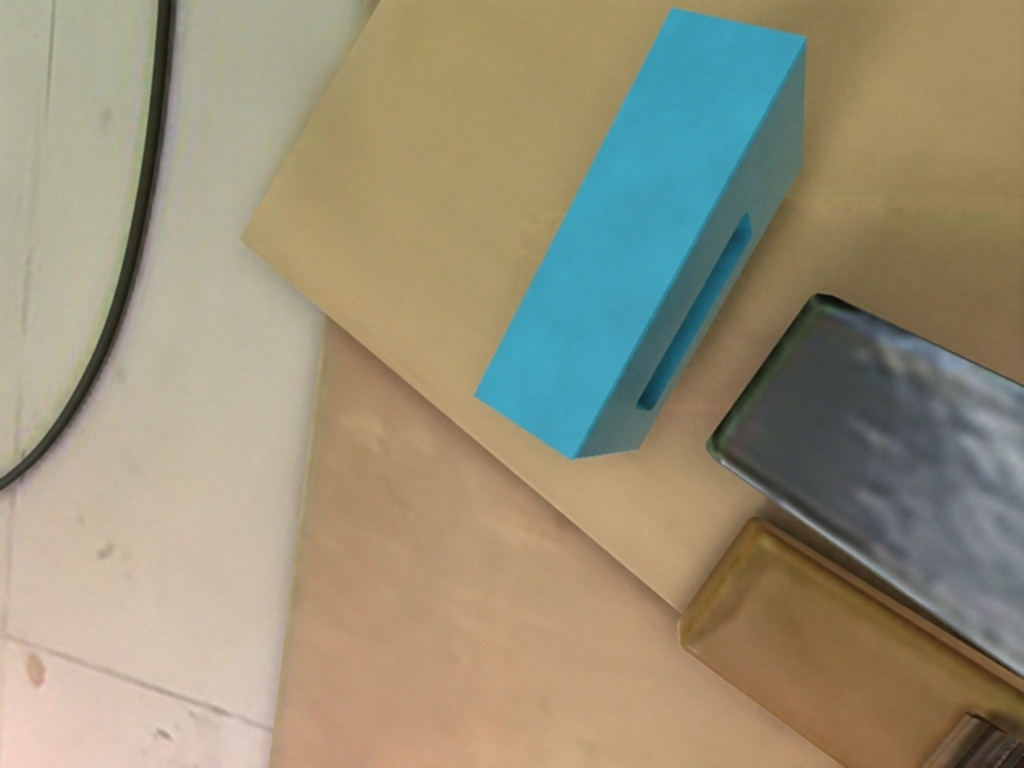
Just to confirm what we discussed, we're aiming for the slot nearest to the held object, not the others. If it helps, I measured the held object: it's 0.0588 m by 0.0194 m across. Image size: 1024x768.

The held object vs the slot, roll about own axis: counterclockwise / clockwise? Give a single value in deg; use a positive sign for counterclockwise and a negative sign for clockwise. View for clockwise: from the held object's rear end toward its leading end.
1
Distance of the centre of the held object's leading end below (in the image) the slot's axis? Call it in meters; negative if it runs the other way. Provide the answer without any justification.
0.0065
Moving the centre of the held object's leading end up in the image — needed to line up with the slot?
yes
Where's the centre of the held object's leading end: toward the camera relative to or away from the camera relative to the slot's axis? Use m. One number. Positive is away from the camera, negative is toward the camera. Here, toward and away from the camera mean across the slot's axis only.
0.0177
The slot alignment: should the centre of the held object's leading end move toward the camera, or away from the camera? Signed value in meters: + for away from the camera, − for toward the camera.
-0.0177
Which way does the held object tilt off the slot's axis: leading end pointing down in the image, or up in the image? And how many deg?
4° up
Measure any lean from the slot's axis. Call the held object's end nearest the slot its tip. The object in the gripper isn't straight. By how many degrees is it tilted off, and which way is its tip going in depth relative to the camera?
7°, tip away from the camera
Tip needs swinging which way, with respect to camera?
Toward the camera.
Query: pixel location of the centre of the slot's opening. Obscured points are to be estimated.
x=695, y=319
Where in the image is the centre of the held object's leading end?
x=760, y=375
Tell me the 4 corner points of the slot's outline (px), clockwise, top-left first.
x=747, y=208, x=752, y=235, x=651, y=411, x=633, y=408
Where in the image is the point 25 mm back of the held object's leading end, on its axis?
x=837, y=420
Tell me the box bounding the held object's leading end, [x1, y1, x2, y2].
[701, 289, 818, 448]
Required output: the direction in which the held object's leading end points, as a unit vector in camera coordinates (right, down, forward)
[-0.67, -0.54, 0.51]
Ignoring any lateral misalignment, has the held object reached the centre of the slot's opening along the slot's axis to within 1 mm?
no
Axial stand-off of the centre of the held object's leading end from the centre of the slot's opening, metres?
0.0225 m
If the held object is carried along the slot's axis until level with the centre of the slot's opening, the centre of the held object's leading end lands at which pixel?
x=695, y=343
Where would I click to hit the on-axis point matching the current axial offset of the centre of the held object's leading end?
x=766, y=353
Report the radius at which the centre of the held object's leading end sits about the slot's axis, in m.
0.0189
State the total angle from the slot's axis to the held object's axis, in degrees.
8
